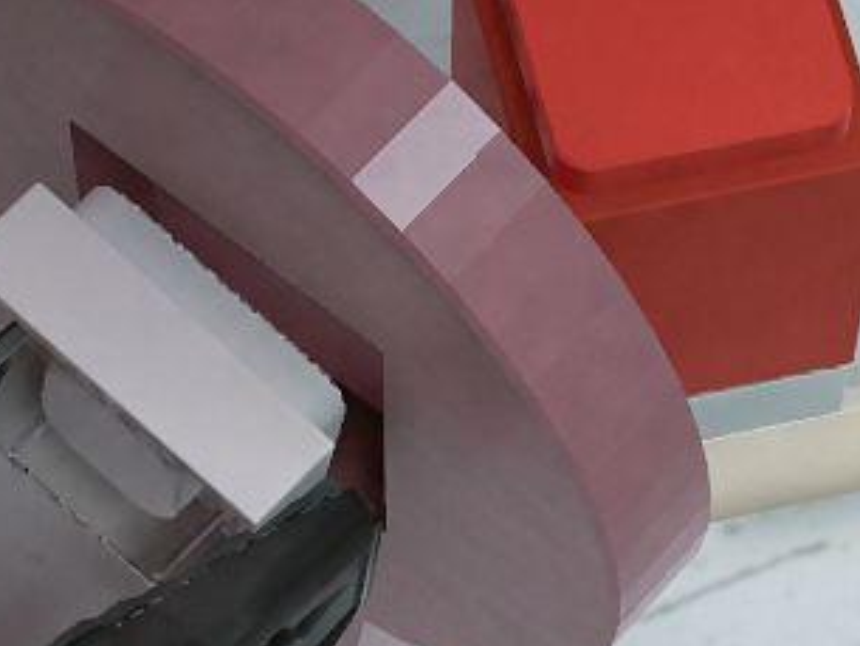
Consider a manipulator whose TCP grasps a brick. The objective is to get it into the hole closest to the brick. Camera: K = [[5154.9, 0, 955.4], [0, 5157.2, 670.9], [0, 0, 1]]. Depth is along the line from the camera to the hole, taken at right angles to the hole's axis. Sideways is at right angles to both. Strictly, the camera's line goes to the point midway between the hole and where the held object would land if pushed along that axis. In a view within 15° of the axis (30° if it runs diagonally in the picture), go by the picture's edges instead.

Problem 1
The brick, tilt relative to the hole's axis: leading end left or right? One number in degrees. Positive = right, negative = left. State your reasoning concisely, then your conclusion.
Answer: Leading end at (211, 343)
10 mm back along its center line: (128, 425)
If it were straight, that would be at (130, 426)
The difference has a component of 2.5 px left
At about 12.44 px/mm, that's 2.5 / 12.44 = 0.2 mm
Its back end leans asin(0.2 / 10) = 1° that way, so its leading end points right
=> +1
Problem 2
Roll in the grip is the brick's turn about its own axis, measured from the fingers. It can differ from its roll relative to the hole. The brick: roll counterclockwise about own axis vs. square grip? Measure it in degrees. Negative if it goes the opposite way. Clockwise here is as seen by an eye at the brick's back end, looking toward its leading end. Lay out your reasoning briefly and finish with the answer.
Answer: Across its leading end, its midline runs from (89, 235) to (334, 452)
Square in the fingers, that would run from (89, 247) to (335, 441)
So it's rolled about 10° clockwise
=> -10
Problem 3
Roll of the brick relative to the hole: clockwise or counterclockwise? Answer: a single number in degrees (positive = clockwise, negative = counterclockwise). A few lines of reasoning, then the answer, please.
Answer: Across its leading end, its midline runs from (89, 235) to (334, 452)
Matched to the hole, that would run from (89, 247) to (335, 441)
So it's rolled about 10° clockwise
=> +10
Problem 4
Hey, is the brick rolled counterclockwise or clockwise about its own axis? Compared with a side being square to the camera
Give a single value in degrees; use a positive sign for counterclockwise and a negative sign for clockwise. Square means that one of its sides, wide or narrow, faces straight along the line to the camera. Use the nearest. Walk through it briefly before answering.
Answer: Across its leading end, its midline runs from (89, 235) to (334, 452)
Square to the camera, that would run from (93, 224) to (328, 461)
So it's rolled about 11° counterclockwise
=> +11
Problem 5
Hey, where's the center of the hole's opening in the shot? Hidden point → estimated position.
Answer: (231, 331)
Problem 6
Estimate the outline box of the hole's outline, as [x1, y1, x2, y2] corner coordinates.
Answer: [68, 118, 386, 534]
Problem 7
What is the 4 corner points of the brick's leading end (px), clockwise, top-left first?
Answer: (99, 170), (352, 394), (317, 507), (78, 296)
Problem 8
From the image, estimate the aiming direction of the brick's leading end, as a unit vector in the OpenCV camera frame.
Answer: [0.62, -0.69, 0.37]
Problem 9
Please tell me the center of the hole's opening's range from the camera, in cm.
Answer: 43.0 cm
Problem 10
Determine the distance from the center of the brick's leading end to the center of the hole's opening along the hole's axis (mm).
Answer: 2.5 mm
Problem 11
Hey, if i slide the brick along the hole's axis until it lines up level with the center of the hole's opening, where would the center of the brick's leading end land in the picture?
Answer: (231, 323)
